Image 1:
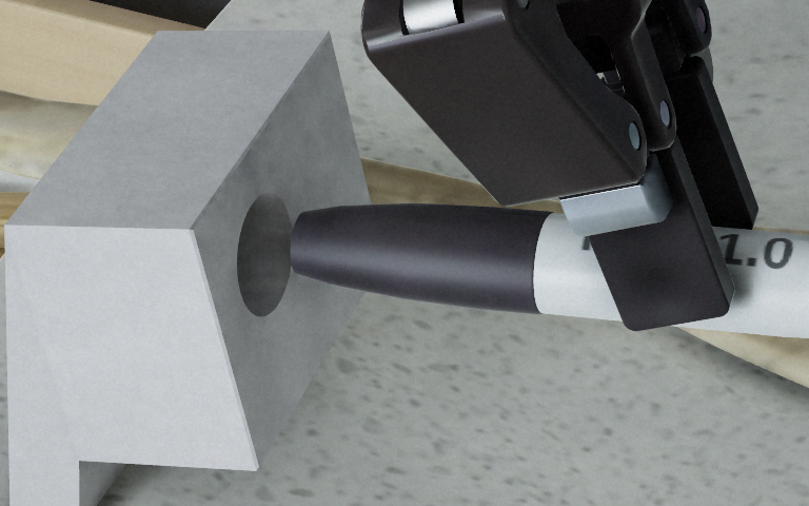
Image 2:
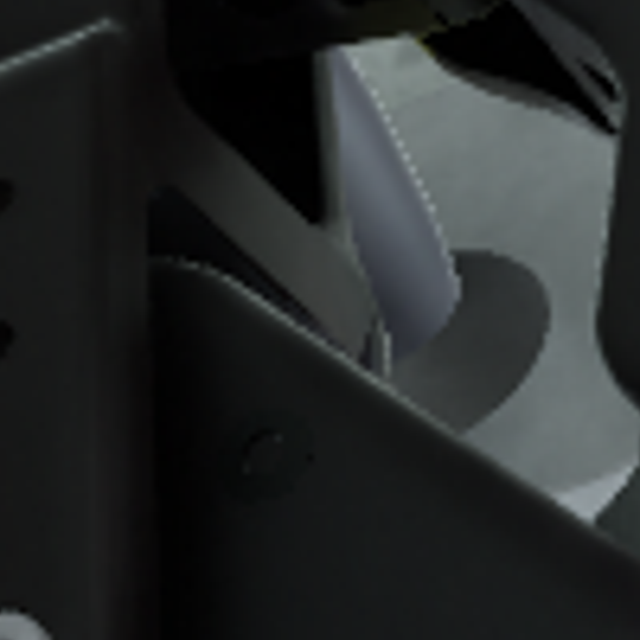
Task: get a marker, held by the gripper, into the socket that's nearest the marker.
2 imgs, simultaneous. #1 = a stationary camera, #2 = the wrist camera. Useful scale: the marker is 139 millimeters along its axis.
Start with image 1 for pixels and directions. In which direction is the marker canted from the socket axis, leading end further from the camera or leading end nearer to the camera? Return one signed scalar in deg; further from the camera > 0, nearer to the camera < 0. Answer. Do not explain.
-6.5

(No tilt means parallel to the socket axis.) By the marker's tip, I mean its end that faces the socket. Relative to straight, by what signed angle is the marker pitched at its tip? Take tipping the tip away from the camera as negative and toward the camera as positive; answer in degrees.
+6.5°

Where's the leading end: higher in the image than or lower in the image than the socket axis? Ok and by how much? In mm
2.5 mm higher

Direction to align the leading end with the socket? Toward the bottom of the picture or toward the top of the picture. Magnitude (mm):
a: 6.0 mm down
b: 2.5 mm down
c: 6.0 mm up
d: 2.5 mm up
b

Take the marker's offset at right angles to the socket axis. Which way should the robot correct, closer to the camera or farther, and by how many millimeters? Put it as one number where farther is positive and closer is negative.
+3.5 mm

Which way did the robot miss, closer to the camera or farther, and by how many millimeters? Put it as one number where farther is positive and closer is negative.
-3.5 mm

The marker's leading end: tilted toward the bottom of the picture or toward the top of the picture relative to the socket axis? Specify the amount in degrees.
2.9° up

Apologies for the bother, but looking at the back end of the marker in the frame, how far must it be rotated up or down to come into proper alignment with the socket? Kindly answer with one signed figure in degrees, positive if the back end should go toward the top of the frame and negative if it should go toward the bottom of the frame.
+2.9°
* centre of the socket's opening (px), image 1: (265, 254)
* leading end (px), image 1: (299, 242)
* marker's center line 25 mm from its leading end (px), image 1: (418, 252)
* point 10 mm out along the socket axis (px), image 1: (310, 255)
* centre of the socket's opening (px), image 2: (417, 353)
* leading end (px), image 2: (395, 320)
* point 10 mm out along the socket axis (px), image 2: (373, 290)
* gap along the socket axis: 9.2 mm
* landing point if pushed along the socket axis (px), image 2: (435, 378)
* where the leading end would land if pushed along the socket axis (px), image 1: (258, 241)
